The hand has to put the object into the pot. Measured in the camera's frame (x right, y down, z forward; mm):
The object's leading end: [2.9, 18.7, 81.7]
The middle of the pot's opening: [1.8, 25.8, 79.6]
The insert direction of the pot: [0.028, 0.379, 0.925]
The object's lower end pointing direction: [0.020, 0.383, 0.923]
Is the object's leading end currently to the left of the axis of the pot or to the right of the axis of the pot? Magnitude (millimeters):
Right, 1.1 mm

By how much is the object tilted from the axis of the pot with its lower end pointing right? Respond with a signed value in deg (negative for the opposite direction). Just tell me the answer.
0

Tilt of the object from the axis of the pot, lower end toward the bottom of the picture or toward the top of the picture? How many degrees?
0°

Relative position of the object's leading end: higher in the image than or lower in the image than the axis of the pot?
Higher
